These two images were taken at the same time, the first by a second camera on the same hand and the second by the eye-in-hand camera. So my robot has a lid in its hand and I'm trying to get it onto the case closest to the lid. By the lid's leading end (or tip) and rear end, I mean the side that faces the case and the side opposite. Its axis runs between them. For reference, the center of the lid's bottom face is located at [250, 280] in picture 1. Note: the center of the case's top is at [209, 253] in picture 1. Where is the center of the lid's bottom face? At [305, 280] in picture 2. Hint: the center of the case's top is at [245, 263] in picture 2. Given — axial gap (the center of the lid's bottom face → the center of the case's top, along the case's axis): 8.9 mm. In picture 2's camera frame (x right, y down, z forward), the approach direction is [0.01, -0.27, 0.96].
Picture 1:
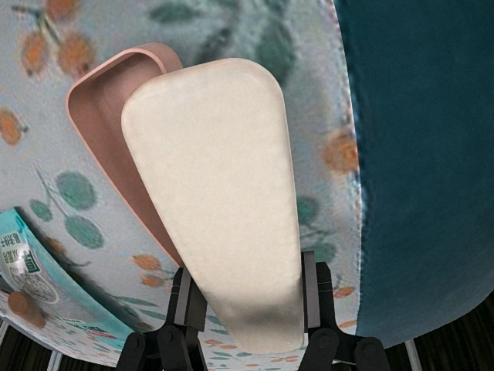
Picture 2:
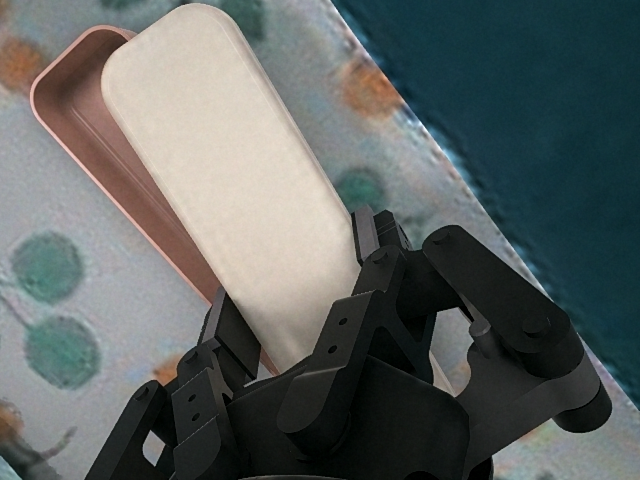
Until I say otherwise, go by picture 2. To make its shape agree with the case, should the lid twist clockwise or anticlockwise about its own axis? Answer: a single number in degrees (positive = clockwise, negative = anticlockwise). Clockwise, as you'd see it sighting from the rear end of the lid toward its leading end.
-8
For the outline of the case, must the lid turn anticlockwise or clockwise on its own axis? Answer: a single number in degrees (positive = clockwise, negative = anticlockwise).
-8
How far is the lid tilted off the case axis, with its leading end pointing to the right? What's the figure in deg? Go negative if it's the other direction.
5
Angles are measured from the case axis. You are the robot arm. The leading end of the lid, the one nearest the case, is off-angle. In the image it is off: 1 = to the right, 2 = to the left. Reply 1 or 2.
1
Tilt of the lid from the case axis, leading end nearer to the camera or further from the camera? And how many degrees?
further, 1°
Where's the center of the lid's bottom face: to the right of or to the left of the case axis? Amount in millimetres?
right, 22.9 mm
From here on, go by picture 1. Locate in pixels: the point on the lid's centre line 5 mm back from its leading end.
[249, 288]
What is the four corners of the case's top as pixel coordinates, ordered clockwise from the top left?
[55, 96], [150, 33], [291, 317], [236, 325]
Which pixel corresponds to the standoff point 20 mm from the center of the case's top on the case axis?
[205, 287]
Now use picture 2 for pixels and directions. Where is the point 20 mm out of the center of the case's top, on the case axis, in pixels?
[237, 282]
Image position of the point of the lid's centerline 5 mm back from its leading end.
[304, 284]
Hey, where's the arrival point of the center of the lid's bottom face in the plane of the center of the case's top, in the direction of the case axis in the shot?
[306, 272]
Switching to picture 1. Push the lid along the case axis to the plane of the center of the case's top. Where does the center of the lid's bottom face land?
[249, 266]
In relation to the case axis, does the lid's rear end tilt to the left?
yes
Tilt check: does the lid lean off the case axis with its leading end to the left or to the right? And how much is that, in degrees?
right, 4°
